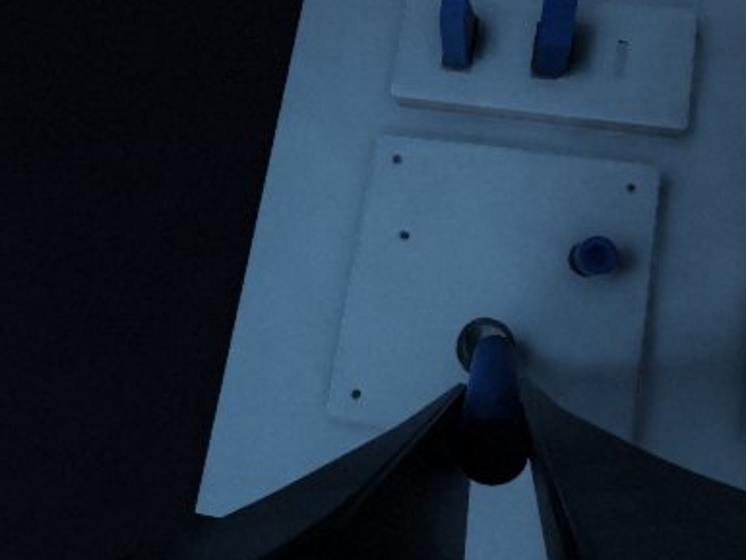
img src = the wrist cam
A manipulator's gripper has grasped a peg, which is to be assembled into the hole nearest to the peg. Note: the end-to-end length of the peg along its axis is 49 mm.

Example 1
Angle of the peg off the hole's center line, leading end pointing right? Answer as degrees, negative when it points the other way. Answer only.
-1

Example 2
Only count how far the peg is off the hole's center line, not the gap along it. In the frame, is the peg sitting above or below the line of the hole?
Below

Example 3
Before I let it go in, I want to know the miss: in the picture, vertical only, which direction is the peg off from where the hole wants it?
Down

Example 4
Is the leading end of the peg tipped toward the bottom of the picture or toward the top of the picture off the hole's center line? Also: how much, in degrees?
up, 12 degrees

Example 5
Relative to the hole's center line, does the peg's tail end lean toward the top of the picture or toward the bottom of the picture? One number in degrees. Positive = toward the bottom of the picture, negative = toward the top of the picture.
+12

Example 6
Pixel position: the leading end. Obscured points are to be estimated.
(495, 355)

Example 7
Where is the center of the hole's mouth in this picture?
(486, 348)

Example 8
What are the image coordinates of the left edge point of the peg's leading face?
(473, 355)

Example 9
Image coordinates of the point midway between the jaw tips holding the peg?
(491, 391)

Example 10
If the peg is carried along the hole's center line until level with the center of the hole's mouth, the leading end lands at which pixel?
(495, 354)

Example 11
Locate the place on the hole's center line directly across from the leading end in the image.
(485, 349)
